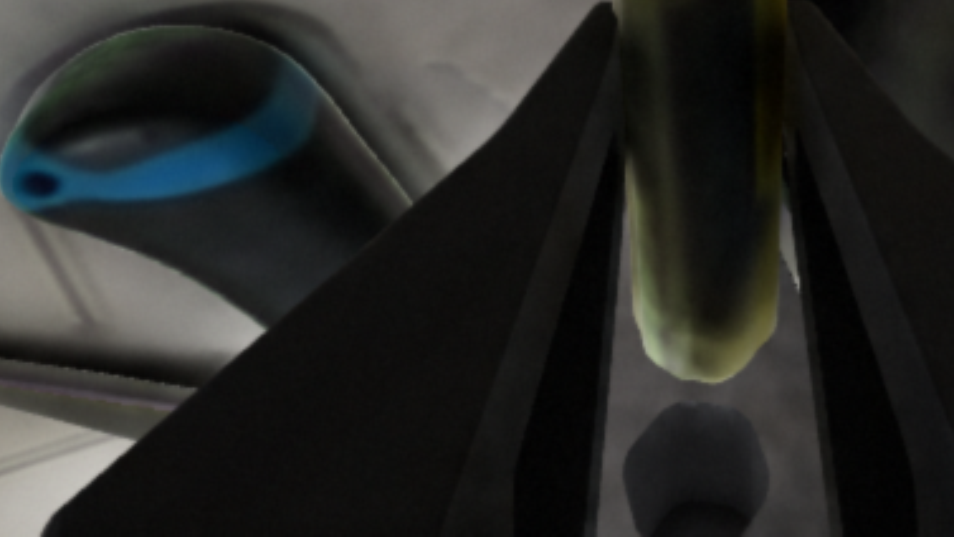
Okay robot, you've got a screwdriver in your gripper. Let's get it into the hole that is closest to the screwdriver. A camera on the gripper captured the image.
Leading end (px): (705, 341)
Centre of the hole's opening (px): (695, 473)
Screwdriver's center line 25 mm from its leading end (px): (702, 211)
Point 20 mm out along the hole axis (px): (692, 402)
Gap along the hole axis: 38.0 mm
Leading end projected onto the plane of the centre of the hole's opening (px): (710, 484)

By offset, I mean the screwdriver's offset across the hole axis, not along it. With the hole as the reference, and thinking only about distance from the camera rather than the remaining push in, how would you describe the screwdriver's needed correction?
Further from the camera

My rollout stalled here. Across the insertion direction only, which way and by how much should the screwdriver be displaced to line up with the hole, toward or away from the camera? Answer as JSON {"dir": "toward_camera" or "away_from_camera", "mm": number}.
{"dir": "away_from_camera", "mm": 1.6}

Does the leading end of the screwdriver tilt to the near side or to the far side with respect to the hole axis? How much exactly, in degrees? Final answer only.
4° to the near side

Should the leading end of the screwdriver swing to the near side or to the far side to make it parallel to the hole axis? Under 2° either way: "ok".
Far side

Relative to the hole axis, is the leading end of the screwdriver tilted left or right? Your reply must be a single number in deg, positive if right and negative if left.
-1

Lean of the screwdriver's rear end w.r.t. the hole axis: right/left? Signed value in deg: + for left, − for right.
-1
